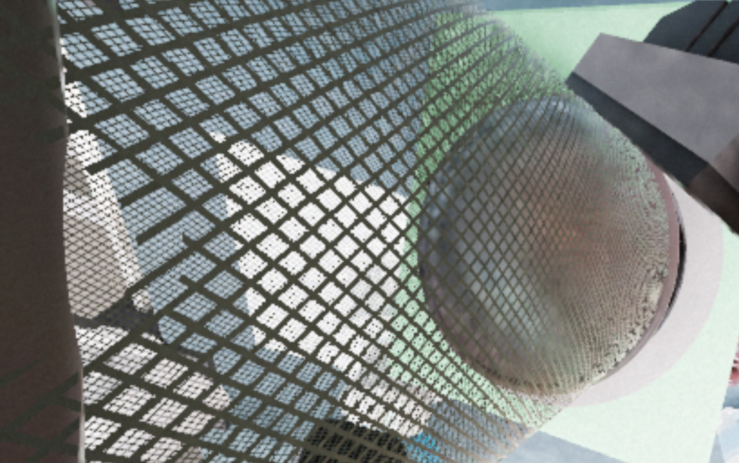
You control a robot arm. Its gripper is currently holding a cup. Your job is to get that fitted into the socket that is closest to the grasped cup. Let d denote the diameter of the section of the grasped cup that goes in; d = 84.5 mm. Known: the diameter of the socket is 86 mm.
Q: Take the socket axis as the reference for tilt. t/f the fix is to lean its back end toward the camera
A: true
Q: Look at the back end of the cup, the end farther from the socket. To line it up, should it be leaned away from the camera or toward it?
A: Toward it
